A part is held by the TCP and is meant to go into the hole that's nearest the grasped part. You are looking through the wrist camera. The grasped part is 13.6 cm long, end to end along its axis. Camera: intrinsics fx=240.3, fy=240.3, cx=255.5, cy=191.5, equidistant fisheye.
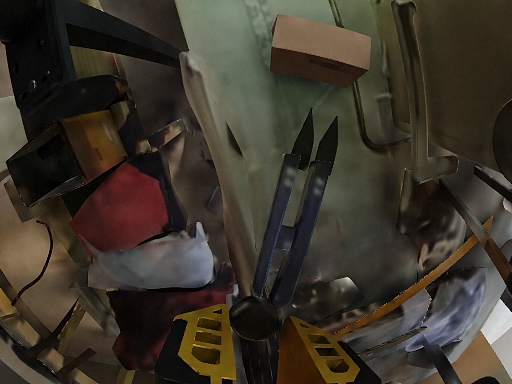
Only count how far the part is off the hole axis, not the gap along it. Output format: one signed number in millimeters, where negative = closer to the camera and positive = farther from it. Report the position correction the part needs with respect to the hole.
7

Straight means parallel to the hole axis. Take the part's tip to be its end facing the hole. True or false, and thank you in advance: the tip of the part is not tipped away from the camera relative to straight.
False

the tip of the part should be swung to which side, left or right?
left

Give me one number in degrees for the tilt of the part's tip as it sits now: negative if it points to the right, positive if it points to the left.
-3°
